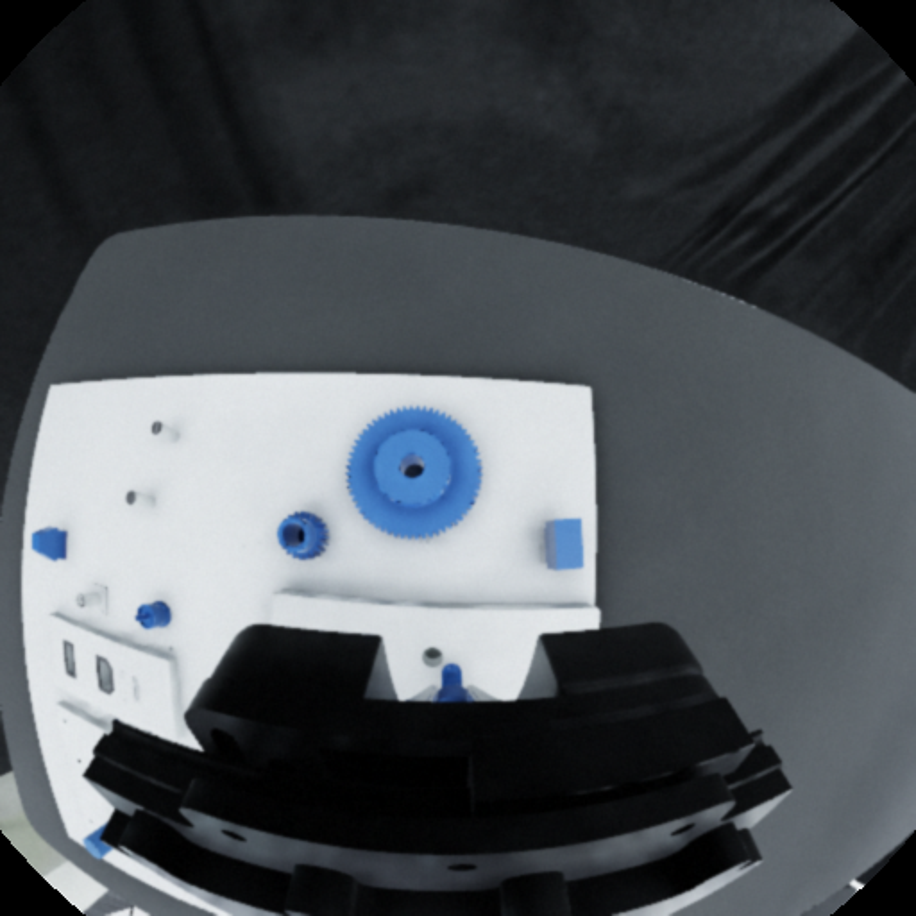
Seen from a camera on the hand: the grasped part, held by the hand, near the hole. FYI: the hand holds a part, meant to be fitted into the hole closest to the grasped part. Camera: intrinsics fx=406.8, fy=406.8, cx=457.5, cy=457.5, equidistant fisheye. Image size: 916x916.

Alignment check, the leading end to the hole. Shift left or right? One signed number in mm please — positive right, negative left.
-8.2
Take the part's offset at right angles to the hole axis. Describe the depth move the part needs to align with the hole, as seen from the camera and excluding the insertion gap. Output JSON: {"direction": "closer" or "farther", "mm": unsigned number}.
{"direction": "closer", "mm": 5.5}
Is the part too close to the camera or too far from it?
Too far
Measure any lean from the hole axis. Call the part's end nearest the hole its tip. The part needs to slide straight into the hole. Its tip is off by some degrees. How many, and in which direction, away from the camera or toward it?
15.1 degrees, toward the camera.
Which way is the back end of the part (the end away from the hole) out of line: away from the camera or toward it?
Away from the camera
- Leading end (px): (451, 670)
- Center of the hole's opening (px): (432, 657)
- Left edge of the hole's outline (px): (422, 657)
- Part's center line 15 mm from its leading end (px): (452, 689)
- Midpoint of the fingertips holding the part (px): (450, 693)
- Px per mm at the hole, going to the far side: 2.1
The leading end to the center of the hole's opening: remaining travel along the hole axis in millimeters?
Unclear at this size: probably 0 to 11 mm. A closer look would settle it.
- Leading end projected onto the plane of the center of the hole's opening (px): (451, 669)
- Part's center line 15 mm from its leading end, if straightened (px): (452, 681)
